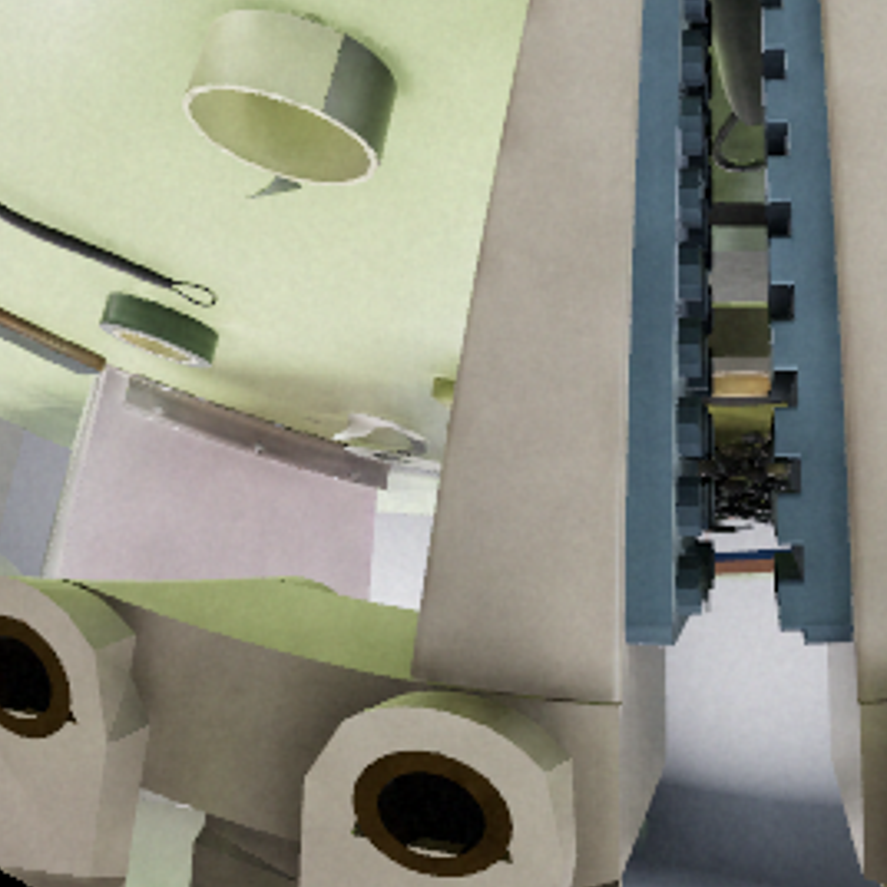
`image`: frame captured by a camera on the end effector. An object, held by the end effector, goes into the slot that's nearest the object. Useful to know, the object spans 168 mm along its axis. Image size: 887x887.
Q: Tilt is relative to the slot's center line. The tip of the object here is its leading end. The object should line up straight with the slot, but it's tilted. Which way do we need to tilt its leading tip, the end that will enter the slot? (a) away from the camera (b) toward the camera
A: b

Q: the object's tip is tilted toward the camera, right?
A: no

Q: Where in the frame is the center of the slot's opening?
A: [739, 214]

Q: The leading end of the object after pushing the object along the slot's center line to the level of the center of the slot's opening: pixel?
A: [742, 176]

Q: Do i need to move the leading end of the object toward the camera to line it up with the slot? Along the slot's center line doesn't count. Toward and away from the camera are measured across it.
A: Yes

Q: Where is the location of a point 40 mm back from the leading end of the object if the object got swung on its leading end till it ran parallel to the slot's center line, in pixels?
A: [758, 9]

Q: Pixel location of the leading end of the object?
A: [743, 168]
